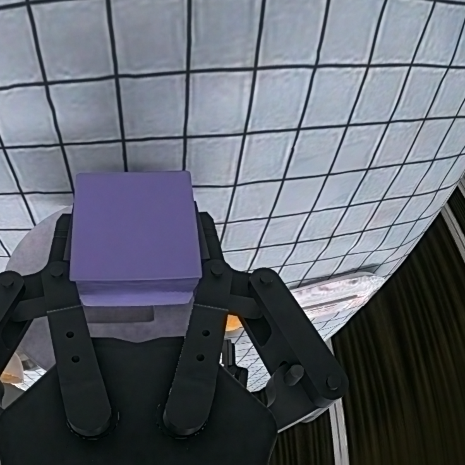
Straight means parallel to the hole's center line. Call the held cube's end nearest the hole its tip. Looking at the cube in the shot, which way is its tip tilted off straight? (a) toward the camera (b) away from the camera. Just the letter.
b
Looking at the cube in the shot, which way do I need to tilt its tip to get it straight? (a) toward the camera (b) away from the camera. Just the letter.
a
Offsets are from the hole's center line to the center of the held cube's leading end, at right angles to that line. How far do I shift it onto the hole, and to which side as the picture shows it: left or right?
18 mm to the left
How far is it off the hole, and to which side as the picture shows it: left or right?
18 mm to the right
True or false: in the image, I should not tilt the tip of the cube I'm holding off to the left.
True
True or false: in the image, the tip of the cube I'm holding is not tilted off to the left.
False
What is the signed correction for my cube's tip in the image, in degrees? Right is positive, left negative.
2°
